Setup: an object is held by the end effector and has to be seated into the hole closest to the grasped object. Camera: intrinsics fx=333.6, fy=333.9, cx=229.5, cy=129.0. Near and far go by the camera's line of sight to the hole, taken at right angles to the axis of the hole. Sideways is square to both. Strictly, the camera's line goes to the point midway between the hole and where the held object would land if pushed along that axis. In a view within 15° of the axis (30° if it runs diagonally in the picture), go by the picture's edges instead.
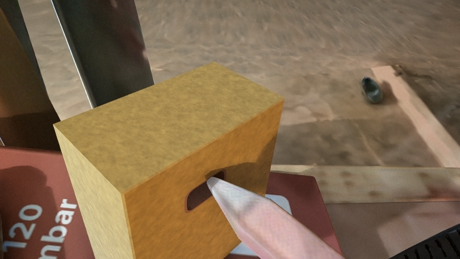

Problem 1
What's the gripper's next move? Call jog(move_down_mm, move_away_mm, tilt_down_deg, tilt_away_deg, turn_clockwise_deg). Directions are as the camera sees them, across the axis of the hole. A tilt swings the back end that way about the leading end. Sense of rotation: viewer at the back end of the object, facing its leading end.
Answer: jog(3.8, 10.0, -2, -6, 8)

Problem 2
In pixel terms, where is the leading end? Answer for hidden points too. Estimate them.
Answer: x=209, y=179

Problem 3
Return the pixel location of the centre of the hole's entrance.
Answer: x=206, y=190

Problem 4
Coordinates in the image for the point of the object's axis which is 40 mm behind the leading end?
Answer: x=299, y=255

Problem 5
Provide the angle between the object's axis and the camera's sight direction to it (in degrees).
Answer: 67°

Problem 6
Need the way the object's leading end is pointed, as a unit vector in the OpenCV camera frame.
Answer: [-0.73, -0.53, 0.43]

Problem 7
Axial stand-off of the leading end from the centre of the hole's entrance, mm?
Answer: 3.5 mm

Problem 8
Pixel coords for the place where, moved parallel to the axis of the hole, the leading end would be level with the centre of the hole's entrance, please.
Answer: x=202, y=174

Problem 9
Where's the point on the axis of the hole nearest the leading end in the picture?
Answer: x=212, y=195
